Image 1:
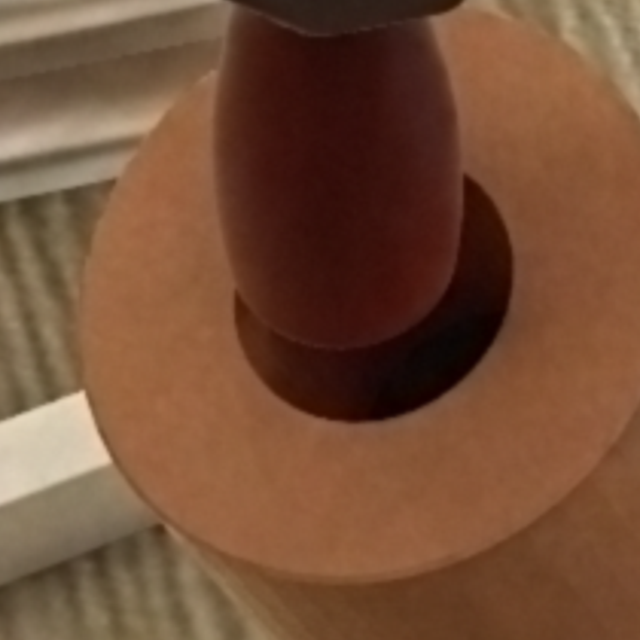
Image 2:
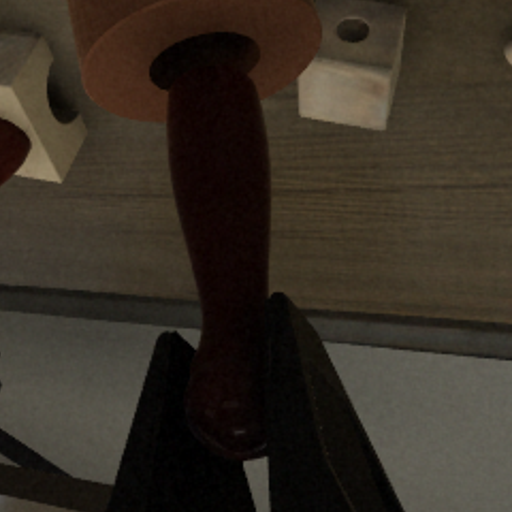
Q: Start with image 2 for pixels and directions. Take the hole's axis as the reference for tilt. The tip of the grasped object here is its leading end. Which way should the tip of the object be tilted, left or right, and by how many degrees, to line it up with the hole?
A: Left, 6.5 degrees
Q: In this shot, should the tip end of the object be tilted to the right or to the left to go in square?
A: It should be tilted to the left.
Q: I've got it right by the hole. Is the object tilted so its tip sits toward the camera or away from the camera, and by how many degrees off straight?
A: Tip away from the camera, 16.0°
